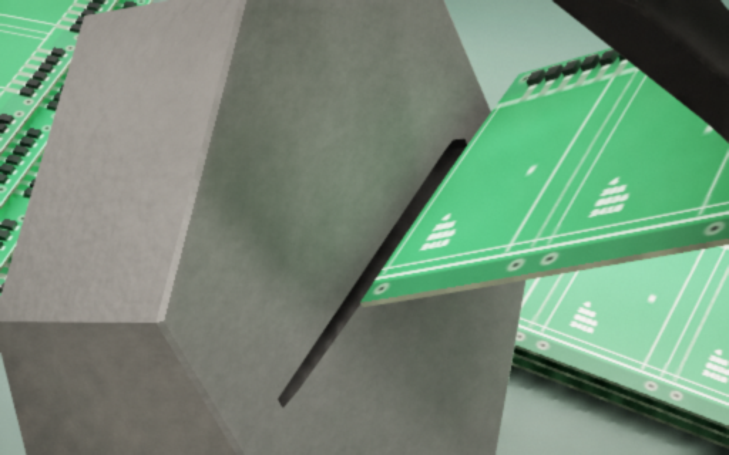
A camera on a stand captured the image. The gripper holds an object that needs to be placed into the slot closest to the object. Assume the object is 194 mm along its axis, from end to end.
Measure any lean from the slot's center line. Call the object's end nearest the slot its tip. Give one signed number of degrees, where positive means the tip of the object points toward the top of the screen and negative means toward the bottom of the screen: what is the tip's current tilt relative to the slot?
-7
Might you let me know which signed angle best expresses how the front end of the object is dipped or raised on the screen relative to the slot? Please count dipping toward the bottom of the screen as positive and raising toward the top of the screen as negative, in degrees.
+7°
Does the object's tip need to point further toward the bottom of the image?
No
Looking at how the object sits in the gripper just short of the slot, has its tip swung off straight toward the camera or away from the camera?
Its tip has swung 5° away from the camera.
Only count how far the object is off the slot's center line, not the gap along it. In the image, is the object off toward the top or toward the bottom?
Top
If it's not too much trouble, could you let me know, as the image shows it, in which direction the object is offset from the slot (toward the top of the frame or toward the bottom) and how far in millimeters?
Toward the top of the frame, 16.2 mm
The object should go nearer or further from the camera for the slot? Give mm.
Nearer, 16.4 mm.
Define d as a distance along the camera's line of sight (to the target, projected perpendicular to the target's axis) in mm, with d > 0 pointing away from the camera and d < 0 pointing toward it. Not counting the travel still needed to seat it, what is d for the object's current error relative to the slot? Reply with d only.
16.4
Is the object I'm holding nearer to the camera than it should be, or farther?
It's farther than it should be.
